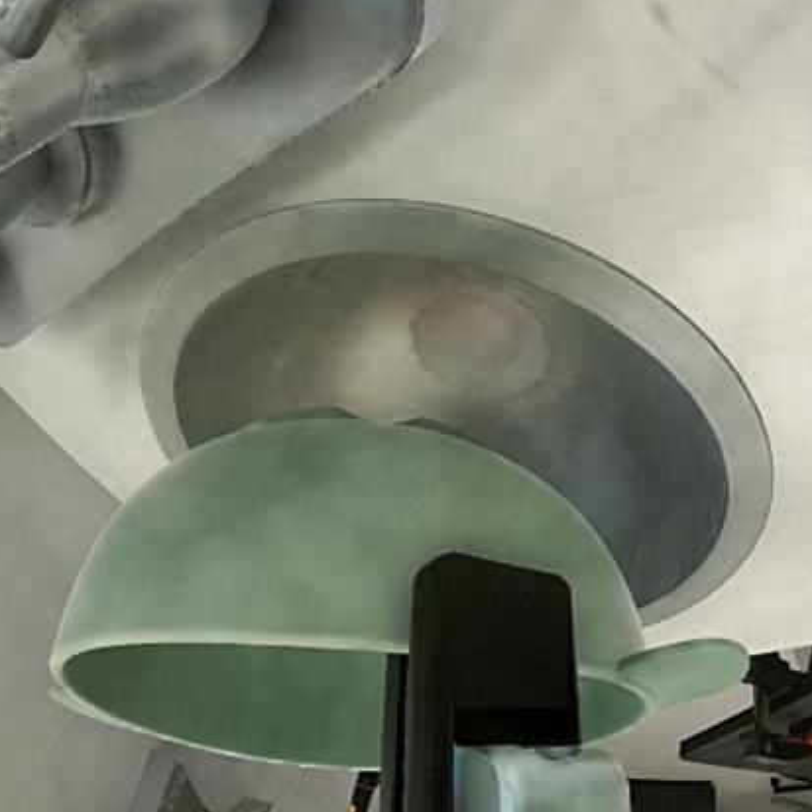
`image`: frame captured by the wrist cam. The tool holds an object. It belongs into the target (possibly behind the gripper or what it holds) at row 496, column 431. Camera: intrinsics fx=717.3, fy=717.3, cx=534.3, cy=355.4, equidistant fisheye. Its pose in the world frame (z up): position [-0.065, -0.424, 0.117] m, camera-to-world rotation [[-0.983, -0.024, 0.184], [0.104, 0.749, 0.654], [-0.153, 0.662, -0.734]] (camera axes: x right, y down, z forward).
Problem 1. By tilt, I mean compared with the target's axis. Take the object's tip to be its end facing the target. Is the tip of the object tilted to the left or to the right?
The tip is tilted to the left.
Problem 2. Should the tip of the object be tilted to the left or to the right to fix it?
The tip should be tilted to the right.
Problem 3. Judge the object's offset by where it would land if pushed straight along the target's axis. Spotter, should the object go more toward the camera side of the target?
No
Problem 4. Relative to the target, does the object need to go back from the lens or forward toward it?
Back from the lens, 5.6 mm.
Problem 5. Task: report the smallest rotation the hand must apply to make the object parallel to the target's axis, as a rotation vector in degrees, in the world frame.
[8, 12, 0]
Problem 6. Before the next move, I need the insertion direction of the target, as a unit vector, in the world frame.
[0.00, 0.00, -1.00]
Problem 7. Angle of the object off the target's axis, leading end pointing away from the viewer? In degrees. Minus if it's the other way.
-2.6
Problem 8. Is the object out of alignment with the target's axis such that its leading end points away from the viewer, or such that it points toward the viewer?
toward
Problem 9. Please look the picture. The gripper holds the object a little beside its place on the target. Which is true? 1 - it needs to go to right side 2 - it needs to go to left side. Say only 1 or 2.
1
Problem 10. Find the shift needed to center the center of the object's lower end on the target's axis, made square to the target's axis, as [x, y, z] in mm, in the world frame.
[-11.7, 11.7, 0.0]
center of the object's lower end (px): [363, 497]
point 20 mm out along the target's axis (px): [411, 563]
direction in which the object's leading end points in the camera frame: [-0.07, -0.75, 0.65]
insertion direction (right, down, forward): [0.15, -0.66, 0.73]
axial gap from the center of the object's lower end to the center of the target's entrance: 10.6 mm
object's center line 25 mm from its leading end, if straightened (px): [329, 587]
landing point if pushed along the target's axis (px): [376, 463]
